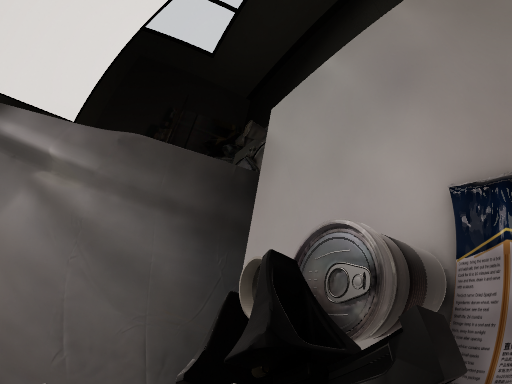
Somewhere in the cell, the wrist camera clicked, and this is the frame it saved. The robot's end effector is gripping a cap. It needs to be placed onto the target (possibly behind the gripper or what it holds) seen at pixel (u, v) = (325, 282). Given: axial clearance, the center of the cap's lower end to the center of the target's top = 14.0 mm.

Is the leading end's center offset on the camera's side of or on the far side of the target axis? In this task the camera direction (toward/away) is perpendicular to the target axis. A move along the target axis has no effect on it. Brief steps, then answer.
Leading end at [270, 289], target at [325, 282]
Gap along the axis ≈ 14.0 mm
Pushed straight on, it lands at [288, 291]
Its miss has a component of 35.4 px away from the camera
Scale that way ≈ 1.11 px/mm
Offset = 35.4 / 1.11 = 31.9 mm
Answer: Far side

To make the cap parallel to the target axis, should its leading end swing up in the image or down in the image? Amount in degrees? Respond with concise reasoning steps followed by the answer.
Leading end at [270, 289]
10 mm back along its center line: [257, 289]
If it were straight, that would be at [256, 287]
The difference has a component of 1.6 px down in the image
At about 1.64 px/mm, that's 1.6 / 1.64 = 1.0 mm
Its rear end leans asin(1.0 / 10) = 6° that way, so its leading end points up in the image
Answer: Down, 6°

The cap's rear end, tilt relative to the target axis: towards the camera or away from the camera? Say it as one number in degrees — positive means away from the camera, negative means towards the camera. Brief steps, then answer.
Leading end at [270, 289]
10 mm back along its center line: [257, 289]
If it were straight, that would be at [256, 287]
The difference has a component of 0.9 px towards the camera
At about 0.85 px/mm, that's 0.9 / 0.85 = 1.1 mm
Its rear end leans asin(1.1 / 10) = 6° that way, so its leading end points away from the camera
Answer: -6

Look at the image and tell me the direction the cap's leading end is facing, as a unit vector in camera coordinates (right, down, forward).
[0.81, 0.25, 0.53]
